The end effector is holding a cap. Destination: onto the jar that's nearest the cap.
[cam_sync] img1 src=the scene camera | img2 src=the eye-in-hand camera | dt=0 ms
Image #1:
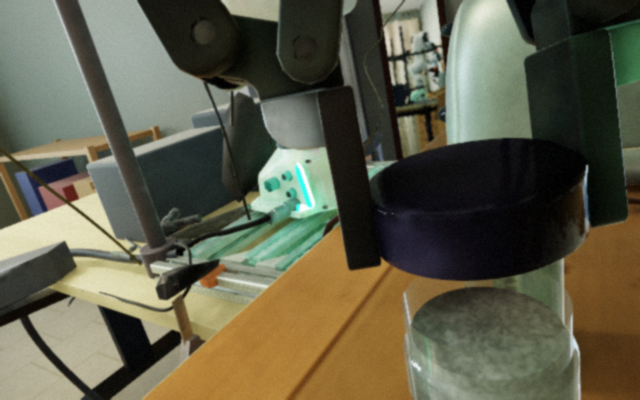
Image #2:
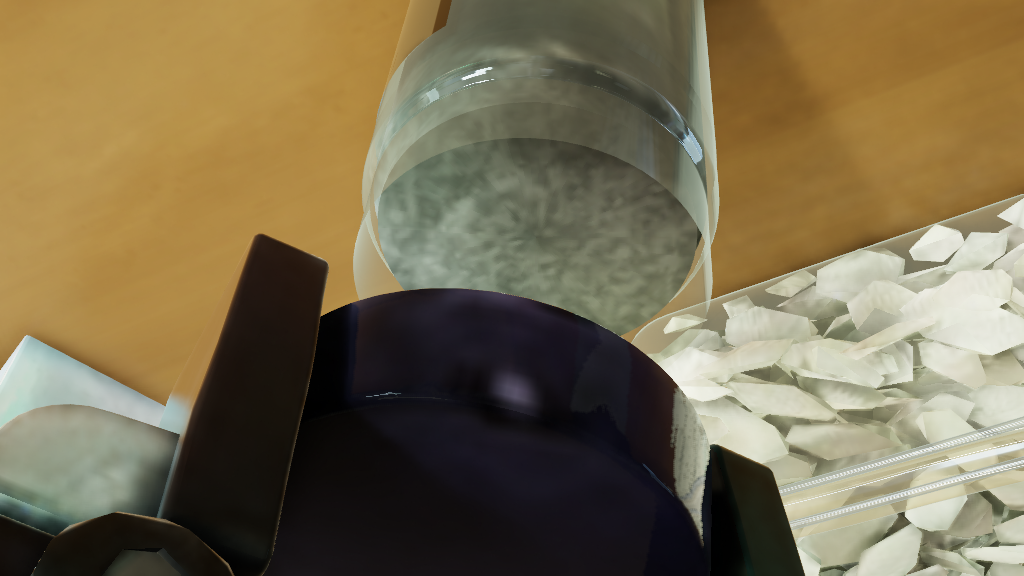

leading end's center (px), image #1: (472, 224)
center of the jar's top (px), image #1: (483, 326)
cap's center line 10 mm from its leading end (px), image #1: (466, 183)
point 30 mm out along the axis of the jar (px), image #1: (474, 219)
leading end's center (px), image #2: (479, 459)
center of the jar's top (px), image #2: (536, 238)
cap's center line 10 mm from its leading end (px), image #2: (462, 543)
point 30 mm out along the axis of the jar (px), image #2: (516, 437)
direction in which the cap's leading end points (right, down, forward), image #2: [0.13, -0.66, 0.74]
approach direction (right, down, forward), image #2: [0.08, -0.67, 0.74]
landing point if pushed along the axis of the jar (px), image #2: (505, 254)
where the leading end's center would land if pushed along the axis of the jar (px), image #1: (482, 337)

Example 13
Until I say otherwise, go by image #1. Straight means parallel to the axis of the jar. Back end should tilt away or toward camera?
away

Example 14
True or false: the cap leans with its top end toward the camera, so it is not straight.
True

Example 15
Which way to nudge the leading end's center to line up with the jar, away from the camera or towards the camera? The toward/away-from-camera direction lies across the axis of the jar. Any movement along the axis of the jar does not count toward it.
away

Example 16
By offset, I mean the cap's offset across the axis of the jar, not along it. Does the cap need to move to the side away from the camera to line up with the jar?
Yes
